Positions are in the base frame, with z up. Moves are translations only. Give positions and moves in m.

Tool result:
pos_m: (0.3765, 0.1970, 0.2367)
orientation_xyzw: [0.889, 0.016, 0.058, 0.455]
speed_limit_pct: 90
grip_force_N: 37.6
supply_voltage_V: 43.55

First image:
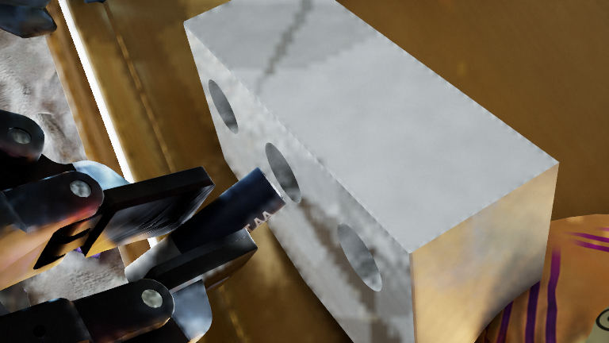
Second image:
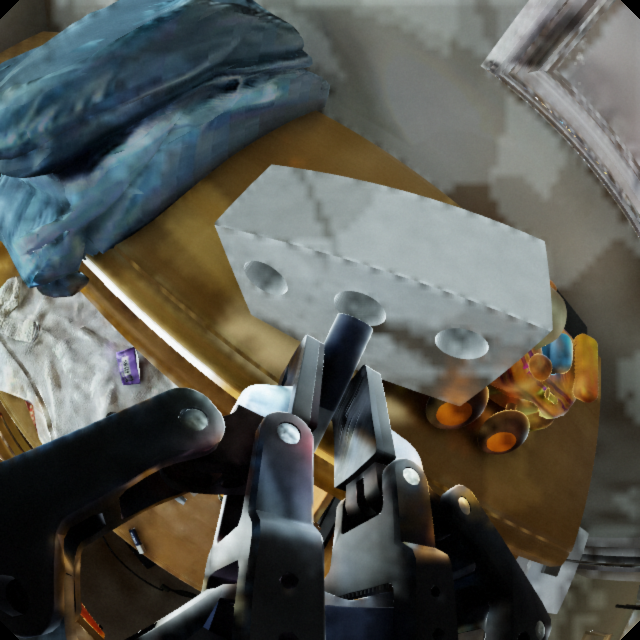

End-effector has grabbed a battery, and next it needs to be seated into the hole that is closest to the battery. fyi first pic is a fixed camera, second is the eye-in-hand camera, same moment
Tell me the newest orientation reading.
[0.889, 0.016, 0.058, 0.455]
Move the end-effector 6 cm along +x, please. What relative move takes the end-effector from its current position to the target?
(0.0600, 0.0000, 0.0000)
